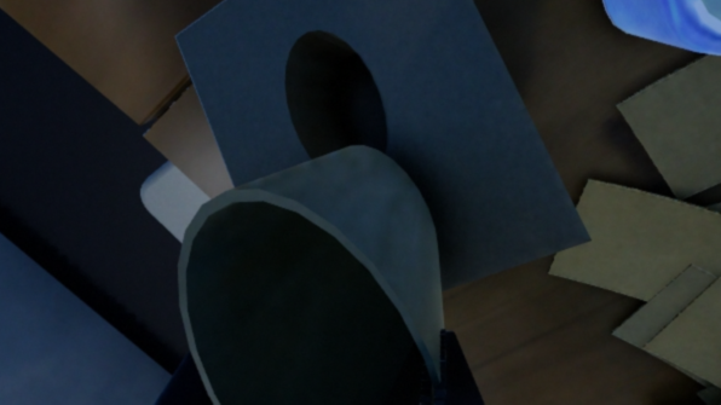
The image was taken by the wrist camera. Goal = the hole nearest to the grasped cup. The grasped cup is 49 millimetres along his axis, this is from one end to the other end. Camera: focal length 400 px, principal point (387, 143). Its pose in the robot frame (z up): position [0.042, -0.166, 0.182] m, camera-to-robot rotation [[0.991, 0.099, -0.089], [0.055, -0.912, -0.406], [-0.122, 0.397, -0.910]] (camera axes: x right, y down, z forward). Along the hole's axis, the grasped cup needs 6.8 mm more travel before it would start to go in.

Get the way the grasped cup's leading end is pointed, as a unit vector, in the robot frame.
[0.05, -0.22, -0.97]
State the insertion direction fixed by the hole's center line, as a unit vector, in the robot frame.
[0.24, -0.34, -0.91]
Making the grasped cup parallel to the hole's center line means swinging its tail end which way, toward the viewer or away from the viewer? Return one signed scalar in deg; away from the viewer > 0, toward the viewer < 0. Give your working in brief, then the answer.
Leading end at (383, 218)
30 mm back along its center line: (351, 288)
If it were straight, that would be at (317, 257)
The difference has a component of 25.6 px toward the viewer
At about 5.76 px/mm, that's 25.6 / 5.76 = 4.4 mm
Its tail end leans asin(4.4 / 30) = 8° that way, so its leading end points away from the viewer
=> 8
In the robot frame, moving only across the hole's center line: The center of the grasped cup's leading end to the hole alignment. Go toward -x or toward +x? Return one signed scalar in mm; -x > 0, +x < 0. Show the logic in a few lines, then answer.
Move toward the bottom of the picture ≈ -28.0 mm, along [0.26, -0.88, 0.40]
Move away from the viewer ≈ 10.9 mm, along [-0.93, -0.33, -0.12]
x: -28.0 × 0.26 + 10.9 × -0.93 = -17.4 mm
=> 17.4
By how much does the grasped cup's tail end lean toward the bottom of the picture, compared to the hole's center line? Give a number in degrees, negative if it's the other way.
10
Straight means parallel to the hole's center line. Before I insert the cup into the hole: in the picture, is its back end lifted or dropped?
Dropped
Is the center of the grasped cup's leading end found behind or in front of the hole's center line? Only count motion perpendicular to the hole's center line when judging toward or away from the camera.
In front
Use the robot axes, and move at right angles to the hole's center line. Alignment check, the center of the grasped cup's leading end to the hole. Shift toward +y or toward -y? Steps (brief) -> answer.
Move toward the bottom of the picture ≈ -28.0 mm, along [0.26, -0.88, 0.40]
Move away from the viewer ≈ 10.9 mm, along [-0.93, -0.33, -0.12]
y: -28.0 × -0.88 + 10.9 × -0.33 = 21.0 mm
=> +y
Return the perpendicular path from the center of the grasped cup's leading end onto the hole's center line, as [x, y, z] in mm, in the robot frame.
[-17.6, 20.9, -12.4]
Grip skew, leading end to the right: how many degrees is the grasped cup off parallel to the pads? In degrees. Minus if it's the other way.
1
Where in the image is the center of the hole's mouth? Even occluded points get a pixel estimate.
(333, 107)
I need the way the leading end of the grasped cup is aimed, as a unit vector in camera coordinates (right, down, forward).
[0.15, -0.18, 0.97]
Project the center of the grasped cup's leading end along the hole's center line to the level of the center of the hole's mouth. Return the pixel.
(392, 212)
